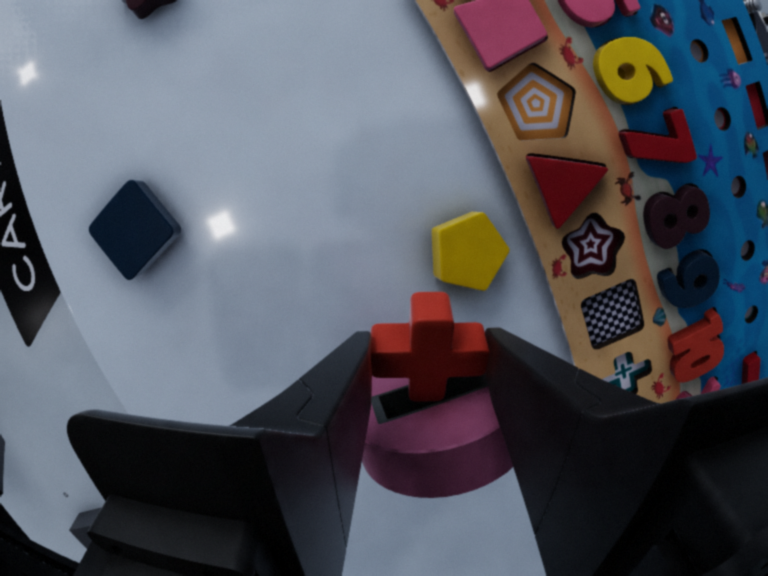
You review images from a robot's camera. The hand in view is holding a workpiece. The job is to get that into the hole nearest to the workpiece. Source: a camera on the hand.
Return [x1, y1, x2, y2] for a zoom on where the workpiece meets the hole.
[300, 240, 560, 500]
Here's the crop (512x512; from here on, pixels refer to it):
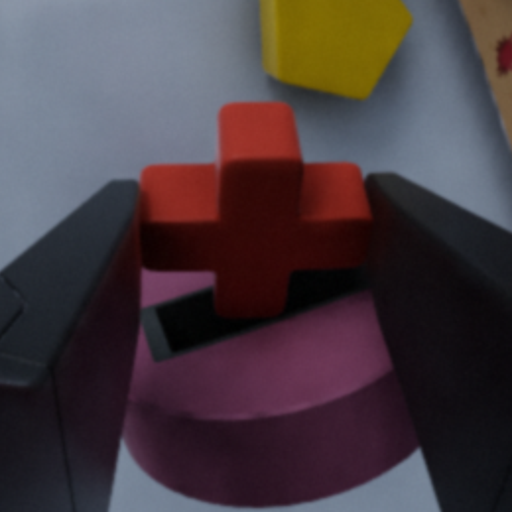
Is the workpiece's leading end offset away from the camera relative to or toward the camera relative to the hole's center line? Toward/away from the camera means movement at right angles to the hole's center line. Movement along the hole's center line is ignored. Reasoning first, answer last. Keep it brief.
Leading end at [246, 289], hole at [267, 294]
Gap along the axis ≈ 3.8 mm
Pushed straight in, it lands at [251, 309]
Its miss has a component of 10.7 px toward the camera
Scale that way ≈ 3.17 px/mm
Offset = 10.7 / 3.17 = 3.4 mm
Answer: Toward
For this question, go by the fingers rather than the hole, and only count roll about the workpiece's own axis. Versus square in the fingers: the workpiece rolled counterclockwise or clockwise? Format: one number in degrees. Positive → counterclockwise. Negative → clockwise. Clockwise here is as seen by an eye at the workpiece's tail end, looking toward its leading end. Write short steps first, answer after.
Across its leading end, its midline runs from [214, 290] to [279, 289]
Square in the fingers, that would run from [214, 290] to [279, 288]
So it's rolled about 1° clockwise
Answer: -1
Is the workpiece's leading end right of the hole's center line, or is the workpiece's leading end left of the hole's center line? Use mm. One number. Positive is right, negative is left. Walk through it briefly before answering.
Leading end at [246, 289], hole at [267, 294]
Gap along the axis ≈ 3.8 mm
Pushed straight in, it lands at [251, 309]
Its miss has a component of 18.5 px left
Scale that way ≈ 6.15 px/mm
Offset = 18.5 / 6.15 = 3.0 mm
Answer: -3.0
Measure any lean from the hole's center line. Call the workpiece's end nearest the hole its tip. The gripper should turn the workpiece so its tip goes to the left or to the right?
So the tip goes to the right.
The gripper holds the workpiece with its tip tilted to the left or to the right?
The tip is tilted to the left.
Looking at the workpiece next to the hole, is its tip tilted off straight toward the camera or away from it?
Its tip is tilted off away from the camera.
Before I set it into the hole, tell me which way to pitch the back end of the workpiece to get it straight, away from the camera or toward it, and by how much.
Away from the camera by 21°
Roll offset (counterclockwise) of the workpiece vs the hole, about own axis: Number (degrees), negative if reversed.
-15
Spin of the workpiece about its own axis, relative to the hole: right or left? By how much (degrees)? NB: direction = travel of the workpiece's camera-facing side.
Left, 15°
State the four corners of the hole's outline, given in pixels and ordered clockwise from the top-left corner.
[154, 308], [348, 242], [385, 277], [171, 353]
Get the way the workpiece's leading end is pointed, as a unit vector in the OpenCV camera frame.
[0.02, 0.81, 0.59]
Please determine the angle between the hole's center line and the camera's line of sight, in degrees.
59°
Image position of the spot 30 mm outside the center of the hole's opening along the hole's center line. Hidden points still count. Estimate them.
[227, 127]
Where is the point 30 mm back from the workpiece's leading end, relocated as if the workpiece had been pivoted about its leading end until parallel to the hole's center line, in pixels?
[203, 114]
